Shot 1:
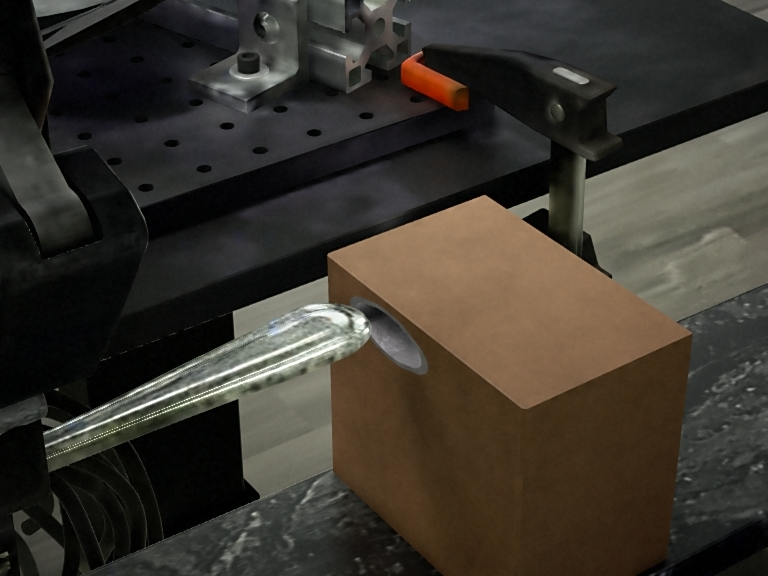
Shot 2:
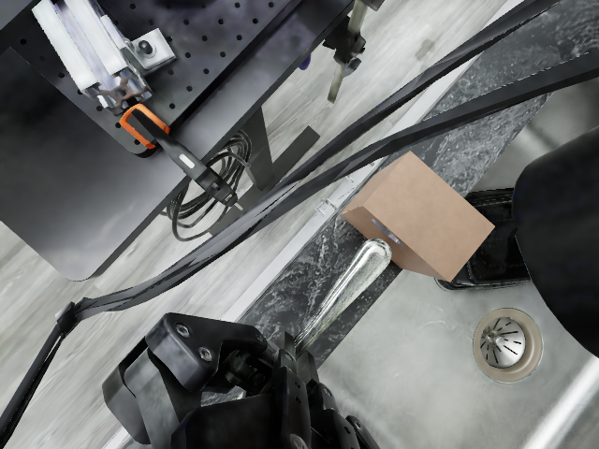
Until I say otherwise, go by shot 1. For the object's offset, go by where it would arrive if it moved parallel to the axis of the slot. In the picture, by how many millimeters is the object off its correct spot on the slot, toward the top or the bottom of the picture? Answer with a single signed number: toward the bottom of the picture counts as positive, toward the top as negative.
-7 mm

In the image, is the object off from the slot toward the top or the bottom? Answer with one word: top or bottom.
top

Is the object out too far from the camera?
No

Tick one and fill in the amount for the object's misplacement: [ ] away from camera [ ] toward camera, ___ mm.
Toward camera, 8 mm
